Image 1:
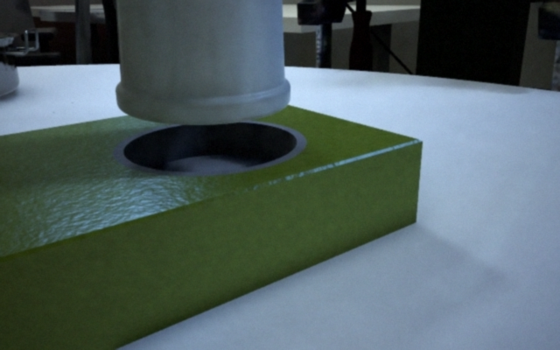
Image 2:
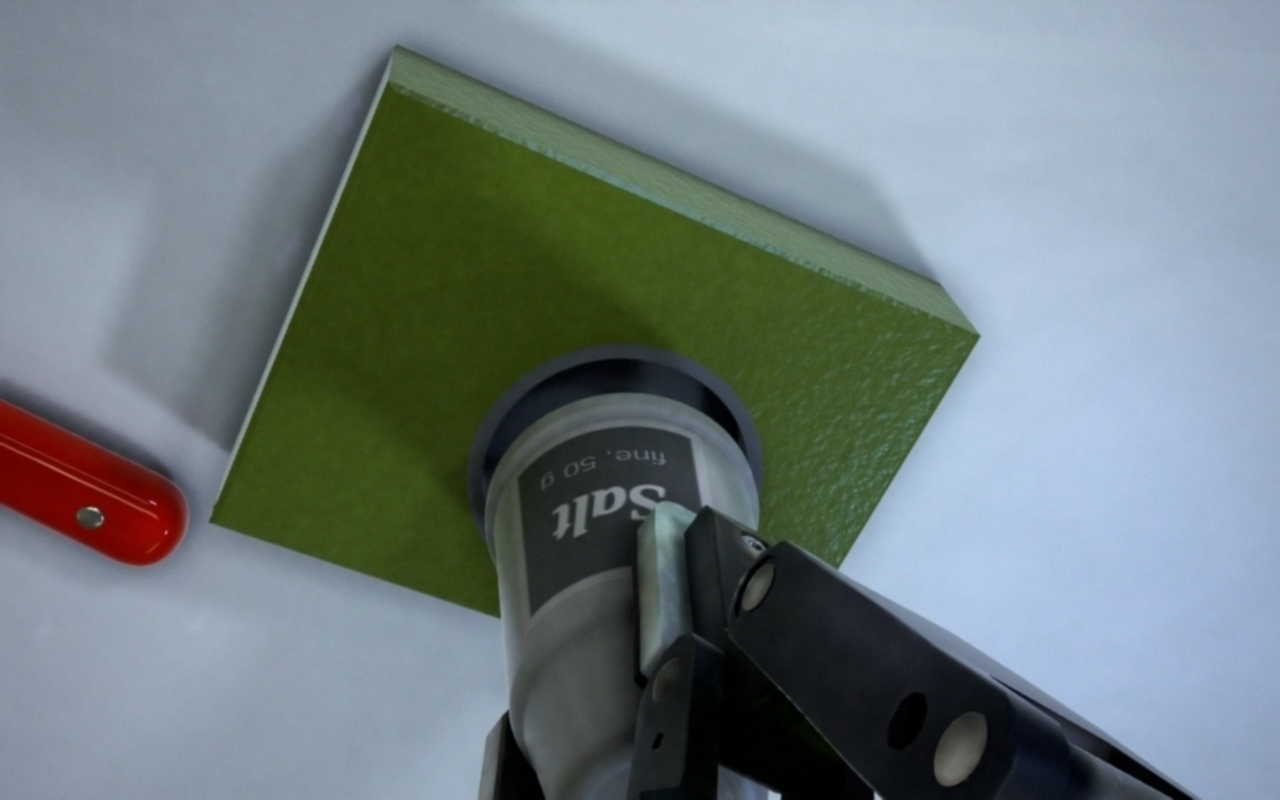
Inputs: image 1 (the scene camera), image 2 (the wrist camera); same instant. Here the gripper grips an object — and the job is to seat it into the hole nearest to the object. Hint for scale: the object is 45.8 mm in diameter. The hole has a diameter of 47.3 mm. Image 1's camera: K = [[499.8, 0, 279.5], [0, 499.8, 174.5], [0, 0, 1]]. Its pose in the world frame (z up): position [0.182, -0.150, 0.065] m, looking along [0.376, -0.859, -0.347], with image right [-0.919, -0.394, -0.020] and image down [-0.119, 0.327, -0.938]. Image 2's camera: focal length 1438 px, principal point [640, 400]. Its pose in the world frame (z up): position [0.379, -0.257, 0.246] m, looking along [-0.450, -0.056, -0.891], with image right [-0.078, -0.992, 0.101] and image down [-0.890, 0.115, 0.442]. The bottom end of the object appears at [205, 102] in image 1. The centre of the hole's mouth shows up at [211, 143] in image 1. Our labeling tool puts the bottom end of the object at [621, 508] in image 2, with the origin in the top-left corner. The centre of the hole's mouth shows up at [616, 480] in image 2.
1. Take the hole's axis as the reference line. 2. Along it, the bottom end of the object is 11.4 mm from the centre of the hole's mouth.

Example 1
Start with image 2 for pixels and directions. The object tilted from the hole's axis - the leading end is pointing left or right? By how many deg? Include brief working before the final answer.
Leading end at [621, 508]
20 mm back along its center line: [630, 577]
If it were straight, that would be at [632, 573]
The difference has a component of 2.8 px left
At about 6.36 px/mm, that's 2.8 / 6.36 = 0.4 mm
Its rear end leans asin(0.4 / 20) = 1° that way, so its leading end points right
Answer: right, 1 degree
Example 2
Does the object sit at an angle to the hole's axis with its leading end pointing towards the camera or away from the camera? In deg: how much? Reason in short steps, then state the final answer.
If it were straight, the object would be seen about 31° from end-on
It's seen about 33° from end-on
Its rear end leans 33 - 31 = 2° away from the camera, so its leading end points towards the camera
Answer: towards, 2 degrees
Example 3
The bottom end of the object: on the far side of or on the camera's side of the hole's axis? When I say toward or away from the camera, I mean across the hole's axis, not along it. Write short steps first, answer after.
Image 2: leading end at [621, 508], hole at [616, 480]
Image 1: leading end at [205, 102], hole at [211, 143]
Let g be the gap along the axis, d the offset away from image 2's camera, and s the offset to the right in image 2
s ≈ 0.0 mm
In image 2 it looks 4.9 mm out along the axis: 0.5 g + 0.87 d = 4.9
In image 1 it looks 11.1 mm out along the axis: 0.96 g - 0.13 d + 0.25 s = 11.1
Solving: g = 11.4 mm, d = -0.9 mm
Answer: camera's side
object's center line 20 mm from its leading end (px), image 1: [202, 25]
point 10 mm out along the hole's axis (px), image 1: [209, 107]
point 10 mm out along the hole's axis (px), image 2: [621, 508]
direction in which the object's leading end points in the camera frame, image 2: [-0.09, -0.48, 0.87]
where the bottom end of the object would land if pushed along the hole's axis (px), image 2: [615, 475]
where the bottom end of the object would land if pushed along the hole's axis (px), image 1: [208, 142]
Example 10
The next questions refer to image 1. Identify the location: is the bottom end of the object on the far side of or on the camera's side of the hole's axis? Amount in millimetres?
far side, 0.4 mm
